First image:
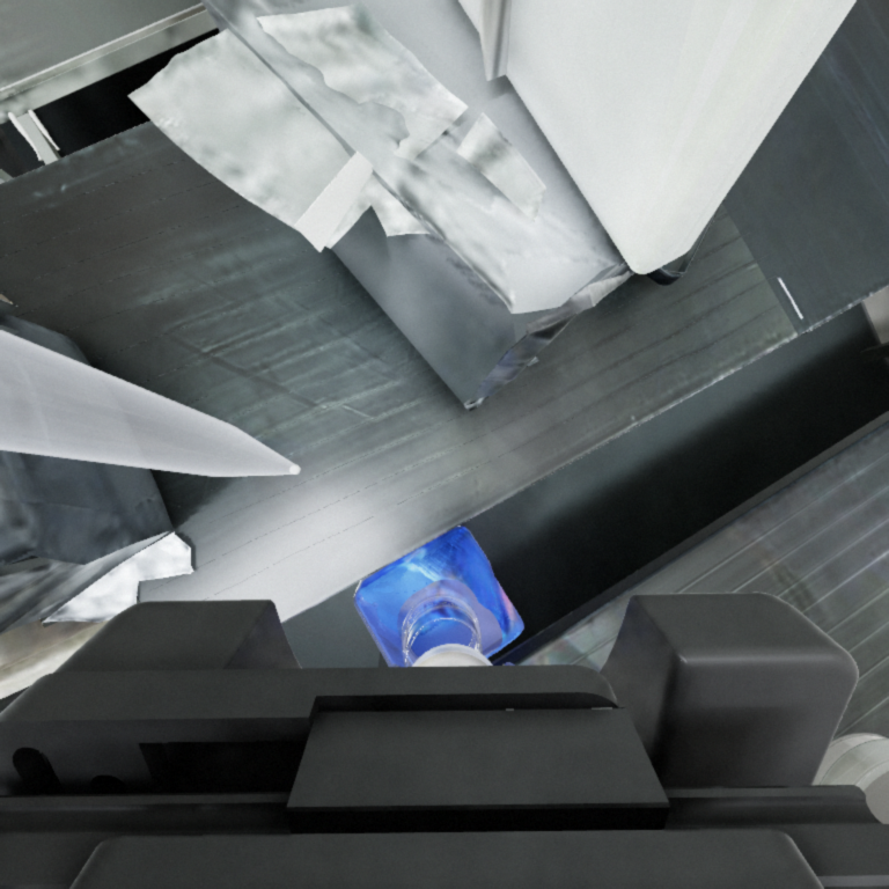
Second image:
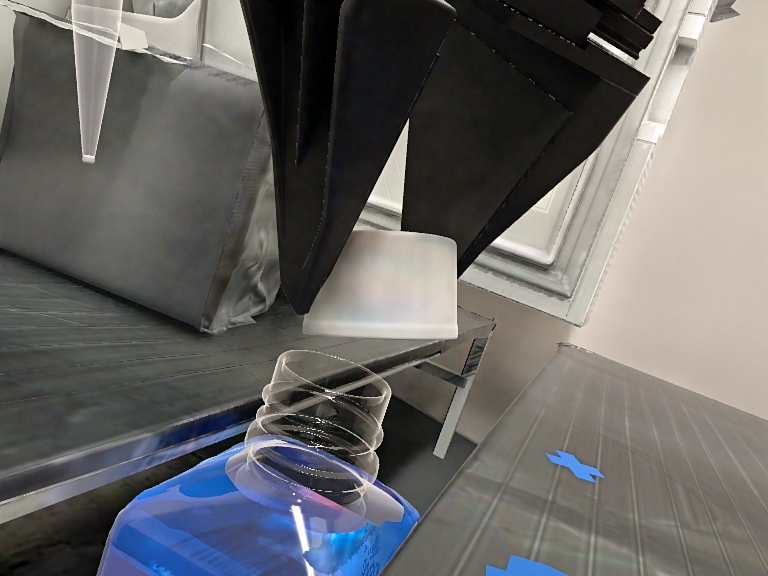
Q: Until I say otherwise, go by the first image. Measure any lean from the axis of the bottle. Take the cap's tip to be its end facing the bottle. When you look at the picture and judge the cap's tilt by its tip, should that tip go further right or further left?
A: The tip should go further left.
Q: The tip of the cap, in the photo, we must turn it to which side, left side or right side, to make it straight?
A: left
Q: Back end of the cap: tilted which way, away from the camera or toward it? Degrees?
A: Toward the camera, 19.4°
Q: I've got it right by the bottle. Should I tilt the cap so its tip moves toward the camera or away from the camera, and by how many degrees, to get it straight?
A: Tip toward the camera, 19.4°
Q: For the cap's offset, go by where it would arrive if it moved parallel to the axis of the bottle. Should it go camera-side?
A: Yes.
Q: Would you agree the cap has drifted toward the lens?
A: No
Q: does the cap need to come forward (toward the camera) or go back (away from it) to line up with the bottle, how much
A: forward, 10.4 mm
